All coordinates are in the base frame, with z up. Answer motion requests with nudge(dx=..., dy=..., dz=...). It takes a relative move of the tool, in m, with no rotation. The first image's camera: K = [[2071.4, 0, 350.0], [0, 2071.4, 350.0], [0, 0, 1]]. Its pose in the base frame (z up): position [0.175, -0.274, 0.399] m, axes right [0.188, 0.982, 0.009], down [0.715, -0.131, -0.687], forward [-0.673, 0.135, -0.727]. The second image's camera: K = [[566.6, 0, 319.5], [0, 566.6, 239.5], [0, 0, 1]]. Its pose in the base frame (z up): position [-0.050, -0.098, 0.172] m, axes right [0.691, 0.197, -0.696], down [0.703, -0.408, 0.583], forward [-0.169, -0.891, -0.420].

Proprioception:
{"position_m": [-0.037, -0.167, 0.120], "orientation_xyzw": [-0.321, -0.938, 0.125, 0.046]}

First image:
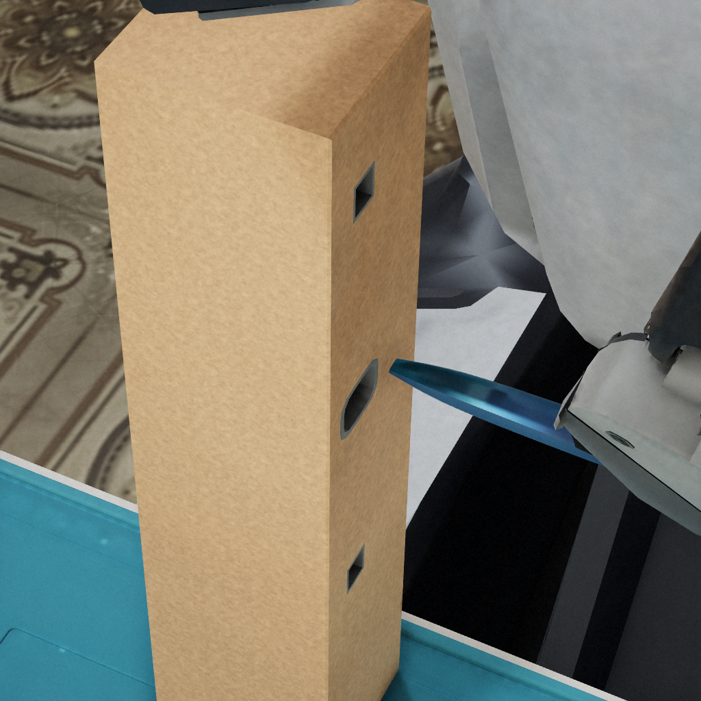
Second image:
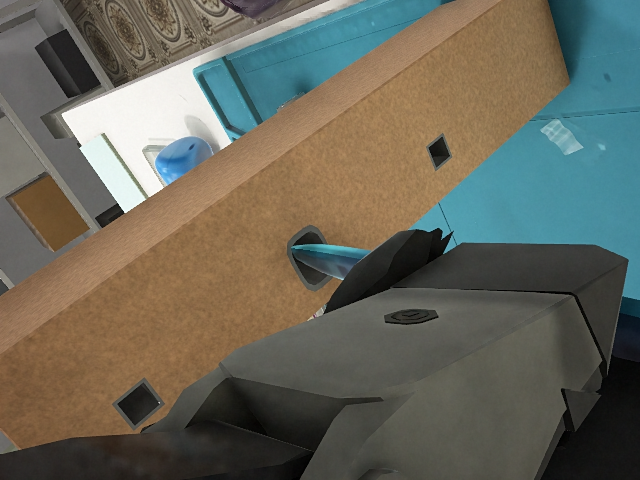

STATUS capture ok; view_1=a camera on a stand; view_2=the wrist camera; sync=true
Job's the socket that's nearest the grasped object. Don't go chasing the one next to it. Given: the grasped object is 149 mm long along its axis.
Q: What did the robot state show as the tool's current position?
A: [-0.037, -0.167, 0.120]

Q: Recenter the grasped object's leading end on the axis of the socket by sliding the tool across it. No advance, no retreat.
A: nudge(dx=0.005, dy=-0.004, dz=-0.005)

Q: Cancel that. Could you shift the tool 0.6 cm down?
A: nudge(dx=0.000, dy=0.000, dz=-0.006)
